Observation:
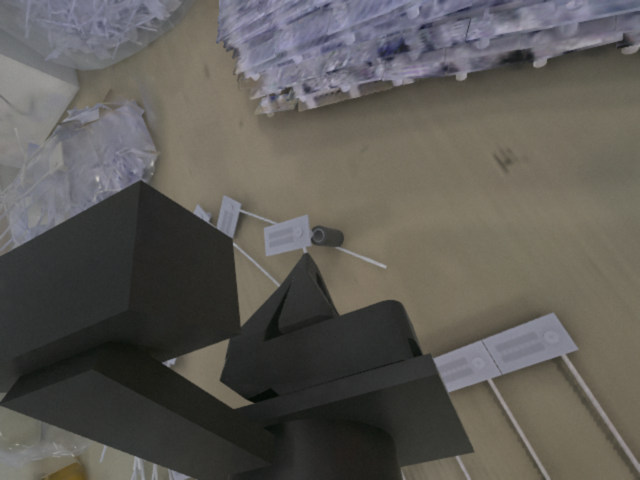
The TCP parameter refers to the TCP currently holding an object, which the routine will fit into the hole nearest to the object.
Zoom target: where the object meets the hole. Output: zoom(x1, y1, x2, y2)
zoom(260, 190, 360, 290)
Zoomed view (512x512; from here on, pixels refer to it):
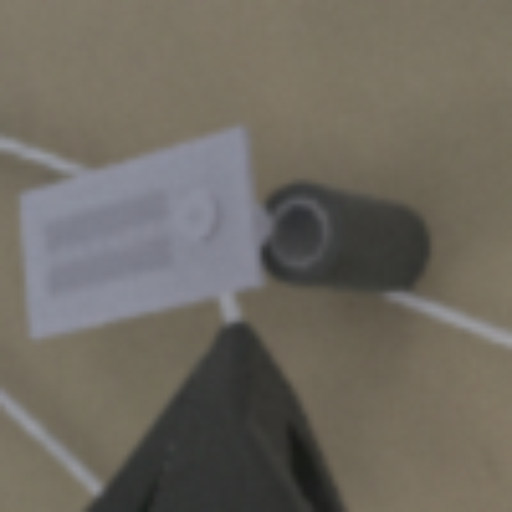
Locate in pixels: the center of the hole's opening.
[298, 233]
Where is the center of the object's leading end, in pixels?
[252, 227]
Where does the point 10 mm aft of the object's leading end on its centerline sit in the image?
[204, 217]
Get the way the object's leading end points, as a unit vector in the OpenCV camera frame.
[0.57, 0.10, 0.82]
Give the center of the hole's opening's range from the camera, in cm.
21.0 cm
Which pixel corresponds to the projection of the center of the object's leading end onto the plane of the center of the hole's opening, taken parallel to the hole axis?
[295, 234]
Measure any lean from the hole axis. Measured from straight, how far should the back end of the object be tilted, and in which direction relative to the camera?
6°, toward the camera
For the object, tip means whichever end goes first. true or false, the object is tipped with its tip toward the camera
true
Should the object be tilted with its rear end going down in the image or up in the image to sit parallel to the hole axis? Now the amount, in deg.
down, 1 degree
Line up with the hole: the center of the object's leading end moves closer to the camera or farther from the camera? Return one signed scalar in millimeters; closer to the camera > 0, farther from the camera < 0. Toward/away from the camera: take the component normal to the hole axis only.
0.5
